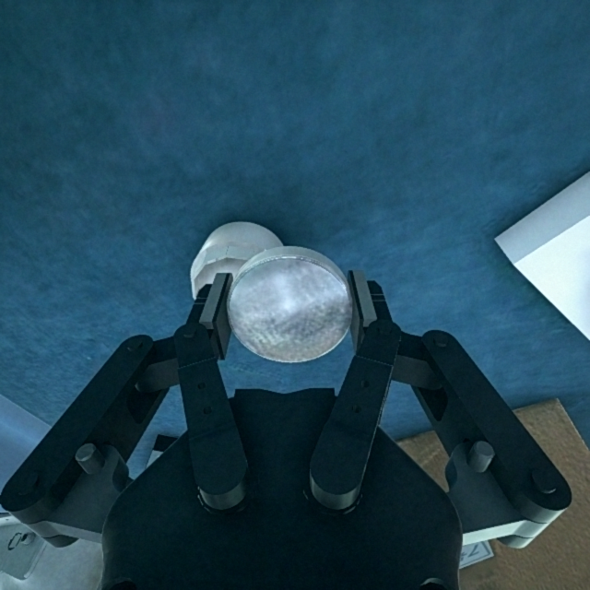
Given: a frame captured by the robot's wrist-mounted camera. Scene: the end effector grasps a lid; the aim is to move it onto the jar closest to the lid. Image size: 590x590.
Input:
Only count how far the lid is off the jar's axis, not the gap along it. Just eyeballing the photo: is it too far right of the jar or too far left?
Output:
It's too far right.
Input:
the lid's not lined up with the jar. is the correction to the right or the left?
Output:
to the left
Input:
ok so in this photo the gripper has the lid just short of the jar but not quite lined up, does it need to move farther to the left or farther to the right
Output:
farther to the left
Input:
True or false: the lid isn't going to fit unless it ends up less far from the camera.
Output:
False
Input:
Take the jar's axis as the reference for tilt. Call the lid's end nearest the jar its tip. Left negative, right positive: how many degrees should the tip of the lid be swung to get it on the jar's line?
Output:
-2°
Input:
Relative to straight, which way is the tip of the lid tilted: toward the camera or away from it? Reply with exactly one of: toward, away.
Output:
away
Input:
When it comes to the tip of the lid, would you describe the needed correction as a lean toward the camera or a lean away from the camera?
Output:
Toward
